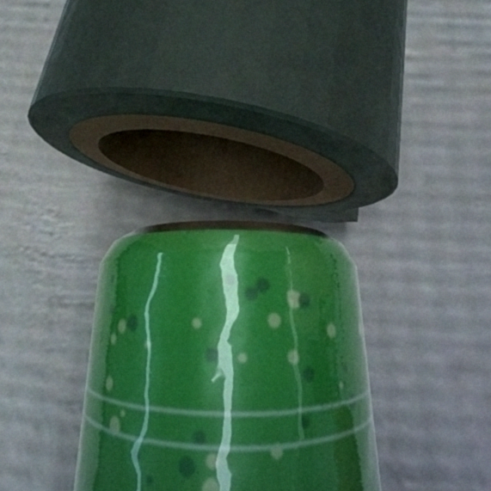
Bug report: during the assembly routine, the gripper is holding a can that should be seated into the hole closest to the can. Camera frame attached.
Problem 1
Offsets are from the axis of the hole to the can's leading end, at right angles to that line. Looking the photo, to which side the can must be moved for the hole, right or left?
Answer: Left
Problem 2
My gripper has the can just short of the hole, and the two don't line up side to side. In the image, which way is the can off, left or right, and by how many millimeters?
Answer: Right, 7.3 mm
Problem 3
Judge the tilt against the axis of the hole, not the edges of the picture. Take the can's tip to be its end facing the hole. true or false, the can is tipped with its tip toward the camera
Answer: false
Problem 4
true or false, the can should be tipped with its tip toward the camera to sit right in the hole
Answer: true
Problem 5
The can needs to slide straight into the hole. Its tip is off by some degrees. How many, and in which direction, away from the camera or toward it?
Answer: 4.4 degrees, away from the camera.
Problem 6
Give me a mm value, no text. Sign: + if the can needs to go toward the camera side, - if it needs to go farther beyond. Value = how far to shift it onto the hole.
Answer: -9.5
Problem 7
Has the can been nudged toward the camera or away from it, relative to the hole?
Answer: Toward it
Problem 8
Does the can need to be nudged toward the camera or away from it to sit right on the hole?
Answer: Away from it
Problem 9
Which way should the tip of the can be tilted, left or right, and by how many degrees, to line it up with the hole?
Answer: Right, 9.4 degrees
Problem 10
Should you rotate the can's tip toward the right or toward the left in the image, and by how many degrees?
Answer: Toward the right, 9.4°
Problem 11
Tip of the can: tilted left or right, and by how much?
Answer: Left by 9.4°
